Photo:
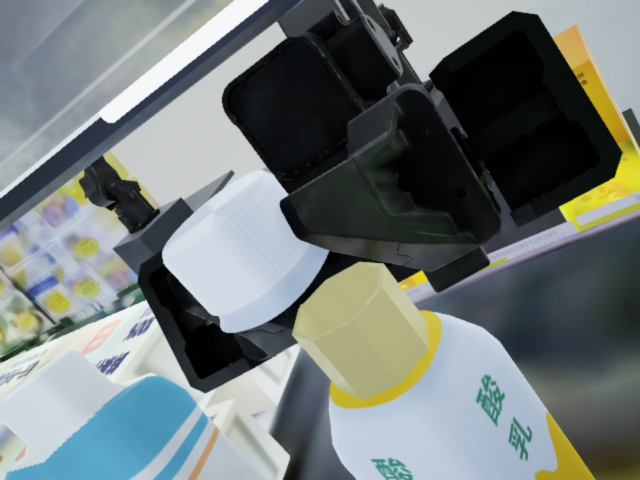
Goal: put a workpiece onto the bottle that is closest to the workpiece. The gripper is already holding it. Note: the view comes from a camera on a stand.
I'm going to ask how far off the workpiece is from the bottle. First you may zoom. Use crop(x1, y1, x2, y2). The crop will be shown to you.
crop(140, 140, 420, 420)
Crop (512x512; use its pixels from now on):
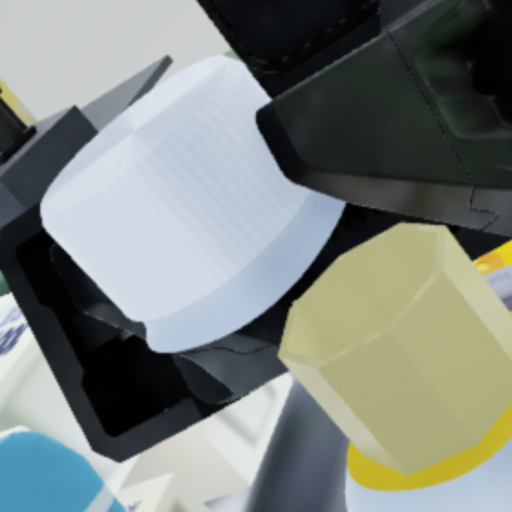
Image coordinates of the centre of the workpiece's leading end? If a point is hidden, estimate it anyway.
[245, 262]
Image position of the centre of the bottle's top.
[360, 291]
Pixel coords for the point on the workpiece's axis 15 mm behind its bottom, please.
[183, 190]
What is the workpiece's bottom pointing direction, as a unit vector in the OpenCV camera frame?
[0.59, 0.73, 0.34]
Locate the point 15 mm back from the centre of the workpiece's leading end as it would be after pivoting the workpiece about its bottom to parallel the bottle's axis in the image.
[184, 189]
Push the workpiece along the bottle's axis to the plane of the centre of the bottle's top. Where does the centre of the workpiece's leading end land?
[291, 316]
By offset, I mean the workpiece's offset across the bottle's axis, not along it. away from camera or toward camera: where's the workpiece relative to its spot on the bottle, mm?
away from camera, 9.3 mm
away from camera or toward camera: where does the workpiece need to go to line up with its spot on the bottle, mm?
toward camera, 9.3 mm
